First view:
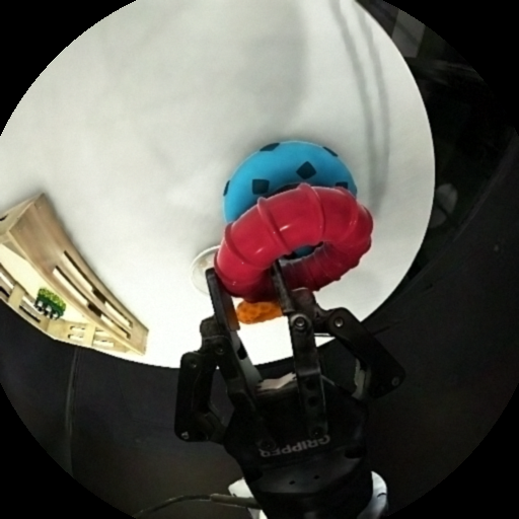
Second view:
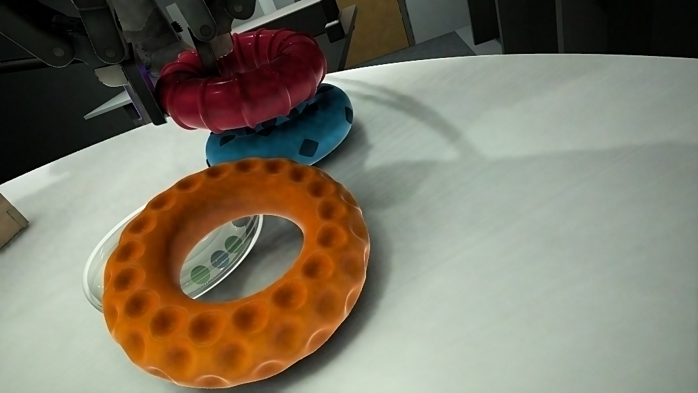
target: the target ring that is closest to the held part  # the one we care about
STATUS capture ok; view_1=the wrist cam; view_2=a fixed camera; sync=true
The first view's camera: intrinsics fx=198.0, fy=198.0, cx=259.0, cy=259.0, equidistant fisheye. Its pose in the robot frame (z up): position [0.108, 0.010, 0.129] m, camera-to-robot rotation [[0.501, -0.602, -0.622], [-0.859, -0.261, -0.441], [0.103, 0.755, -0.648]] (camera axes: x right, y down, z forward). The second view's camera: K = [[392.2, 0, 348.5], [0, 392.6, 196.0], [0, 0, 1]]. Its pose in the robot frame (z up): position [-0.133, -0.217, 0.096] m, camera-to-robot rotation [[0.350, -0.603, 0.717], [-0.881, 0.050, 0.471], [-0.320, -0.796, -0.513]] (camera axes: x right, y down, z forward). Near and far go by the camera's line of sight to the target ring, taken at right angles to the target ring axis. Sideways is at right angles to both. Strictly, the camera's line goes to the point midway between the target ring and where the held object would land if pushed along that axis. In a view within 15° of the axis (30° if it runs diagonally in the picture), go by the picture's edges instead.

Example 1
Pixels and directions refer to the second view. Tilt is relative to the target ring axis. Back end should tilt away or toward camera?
away

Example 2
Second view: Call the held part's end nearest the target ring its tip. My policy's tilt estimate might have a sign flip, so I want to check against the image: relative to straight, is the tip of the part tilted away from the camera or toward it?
The tip is tilted away from the camera.
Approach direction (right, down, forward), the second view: [0.32, 0.80, 0.51]
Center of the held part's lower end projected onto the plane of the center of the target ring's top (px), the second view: (258, 114)
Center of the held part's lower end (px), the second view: (250, 97)
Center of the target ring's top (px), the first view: (298, 221)
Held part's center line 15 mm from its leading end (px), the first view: (298, 257)
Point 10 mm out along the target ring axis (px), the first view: (301, 231)
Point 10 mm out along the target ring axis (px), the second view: (263, 93)

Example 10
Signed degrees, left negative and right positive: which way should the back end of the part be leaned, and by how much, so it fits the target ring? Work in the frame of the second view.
-7°

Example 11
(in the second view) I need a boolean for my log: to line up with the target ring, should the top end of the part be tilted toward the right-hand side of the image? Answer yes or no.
no

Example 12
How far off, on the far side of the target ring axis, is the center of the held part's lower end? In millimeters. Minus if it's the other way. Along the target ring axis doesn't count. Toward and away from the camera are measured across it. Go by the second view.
-3

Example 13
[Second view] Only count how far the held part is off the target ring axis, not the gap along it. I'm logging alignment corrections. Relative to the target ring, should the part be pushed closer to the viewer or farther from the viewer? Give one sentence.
It should be pushed farther from the viewer.
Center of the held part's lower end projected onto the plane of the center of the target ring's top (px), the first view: (286, 226)
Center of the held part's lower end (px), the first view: (290, 237)
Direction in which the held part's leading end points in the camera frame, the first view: [-0.24, -0.82, 0.51]
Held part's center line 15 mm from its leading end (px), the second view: (242, 73)
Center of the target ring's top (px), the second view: (270, 108)
